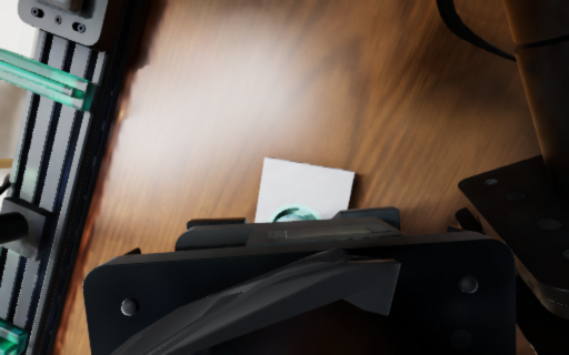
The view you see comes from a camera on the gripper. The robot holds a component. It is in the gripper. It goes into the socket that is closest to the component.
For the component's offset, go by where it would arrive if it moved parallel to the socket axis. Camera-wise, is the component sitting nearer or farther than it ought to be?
farther
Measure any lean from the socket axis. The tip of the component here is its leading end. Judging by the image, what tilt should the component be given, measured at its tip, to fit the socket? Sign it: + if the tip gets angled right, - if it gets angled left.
6°
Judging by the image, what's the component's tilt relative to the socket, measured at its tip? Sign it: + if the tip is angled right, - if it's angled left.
-6°
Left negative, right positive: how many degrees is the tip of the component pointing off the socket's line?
-6°
